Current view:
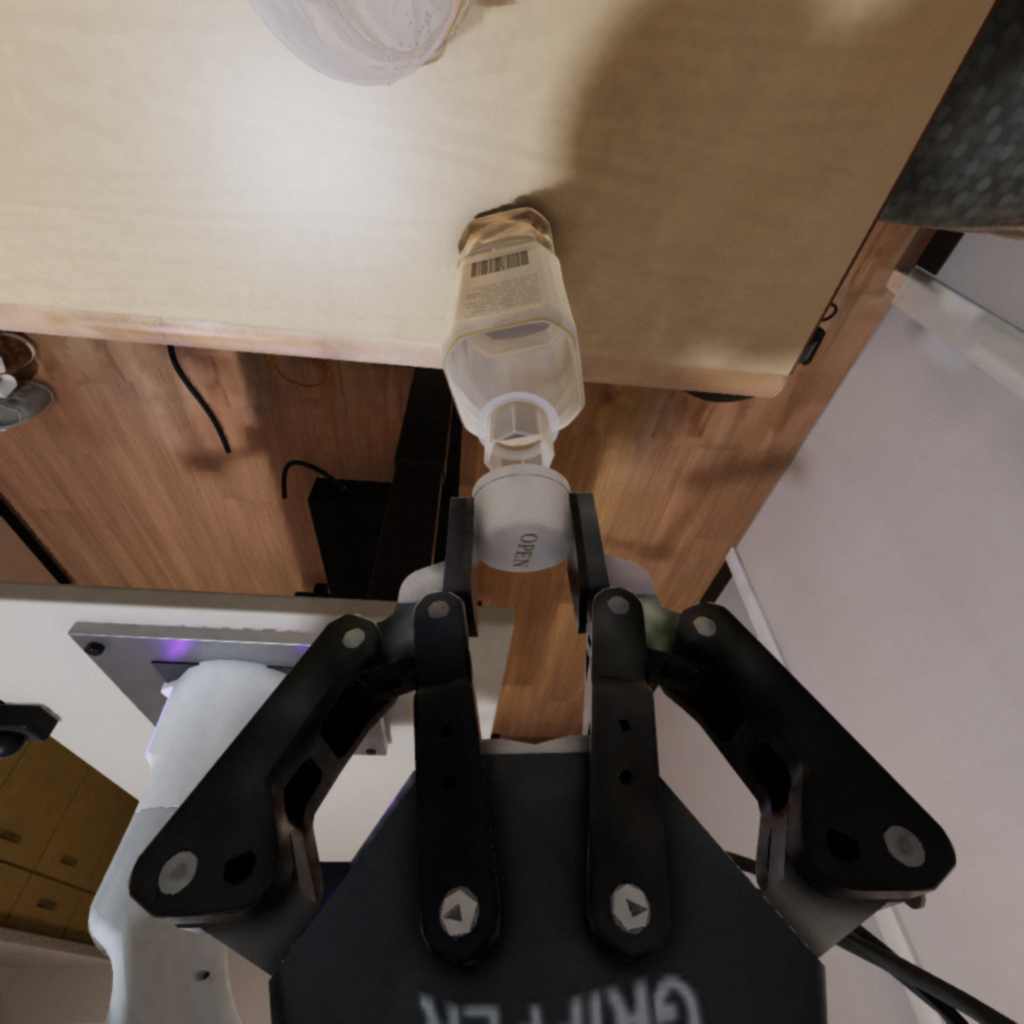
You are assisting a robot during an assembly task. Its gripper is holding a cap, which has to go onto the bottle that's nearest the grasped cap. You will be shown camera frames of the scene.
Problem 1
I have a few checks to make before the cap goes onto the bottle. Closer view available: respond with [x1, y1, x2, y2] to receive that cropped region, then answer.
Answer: [420, 400, 660, 640]
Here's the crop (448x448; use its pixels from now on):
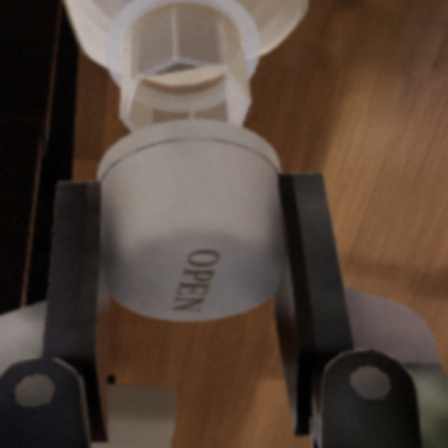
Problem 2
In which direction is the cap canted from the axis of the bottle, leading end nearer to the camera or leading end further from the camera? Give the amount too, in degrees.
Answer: 11 degrees nearer
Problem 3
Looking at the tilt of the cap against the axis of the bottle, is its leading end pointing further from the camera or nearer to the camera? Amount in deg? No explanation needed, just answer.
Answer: 11 degrees nearer
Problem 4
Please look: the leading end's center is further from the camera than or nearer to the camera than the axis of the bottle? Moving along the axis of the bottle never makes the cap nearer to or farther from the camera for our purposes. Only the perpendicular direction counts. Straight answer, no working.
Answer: Nearer
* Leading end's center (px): x=188, y=175
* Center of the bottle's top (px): x=184, y=110
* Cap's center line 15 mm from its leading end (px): x=192, y=250
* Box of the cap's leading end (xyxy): [97, 117, 279, 224]
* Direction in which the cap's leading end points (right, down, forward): [-0.03, -0.83, 0.56]
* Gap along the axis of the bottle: 26 mm
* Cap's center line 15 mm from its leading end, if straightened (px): x=191, y=239
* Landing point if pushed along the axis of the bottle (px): x=184, y=81
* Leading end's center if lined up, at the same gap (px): x=189, y=204
